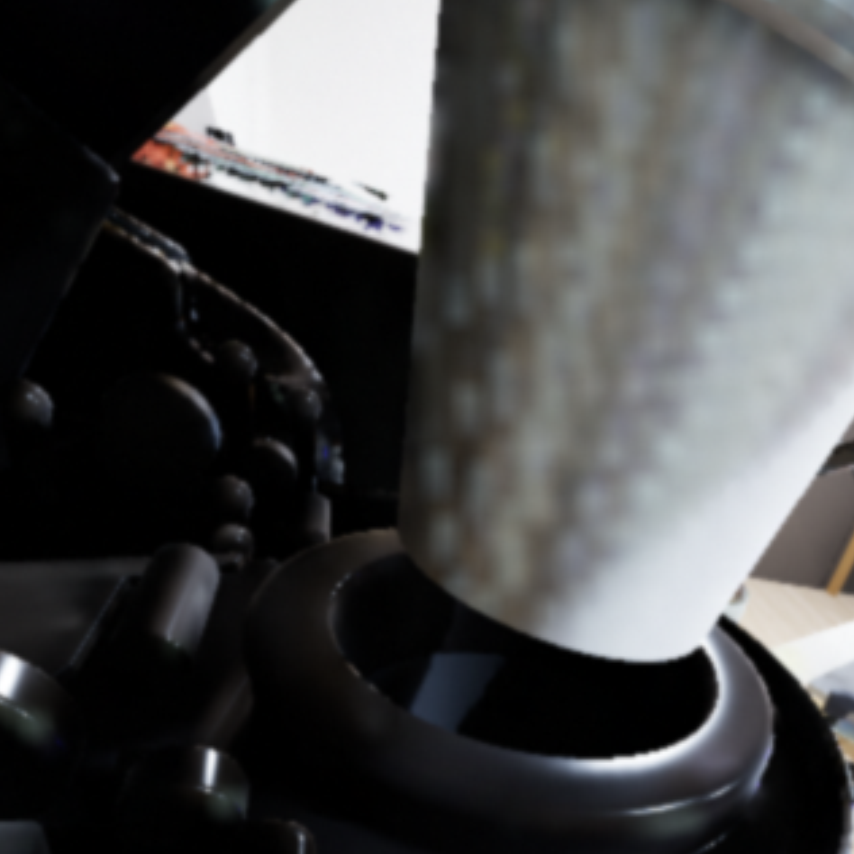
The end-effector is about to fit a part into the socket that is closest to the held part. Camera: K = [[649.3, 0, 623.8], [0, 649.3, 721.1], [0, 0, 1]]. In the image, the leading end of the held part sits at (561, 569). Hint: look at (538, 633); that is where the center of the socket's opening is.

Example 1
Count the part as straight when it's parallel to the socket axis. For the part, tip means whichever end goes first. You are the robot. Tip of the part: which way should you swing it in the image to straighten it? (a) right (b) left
a

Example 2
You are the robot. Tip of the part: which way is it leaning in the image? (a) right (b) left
b

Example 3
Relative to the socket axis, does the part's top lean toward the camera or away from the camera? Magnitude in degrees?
away, 0.9 degrees

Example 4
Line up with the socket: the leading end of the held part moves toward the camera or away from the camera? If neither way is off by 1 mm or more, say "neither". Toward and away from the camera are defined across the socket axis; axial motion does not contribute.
away

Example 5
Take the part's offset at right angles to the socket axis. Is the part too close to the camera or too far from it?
Too close
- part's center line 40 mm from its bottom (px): (718, 132)
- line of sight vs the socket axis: 61.8 degrees
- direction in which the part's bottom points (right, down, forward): [-0.37, 0.77, 0.52]
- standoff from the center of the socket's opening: 9.8 mm
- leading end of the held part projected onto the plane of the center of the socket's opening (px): (543, 642)
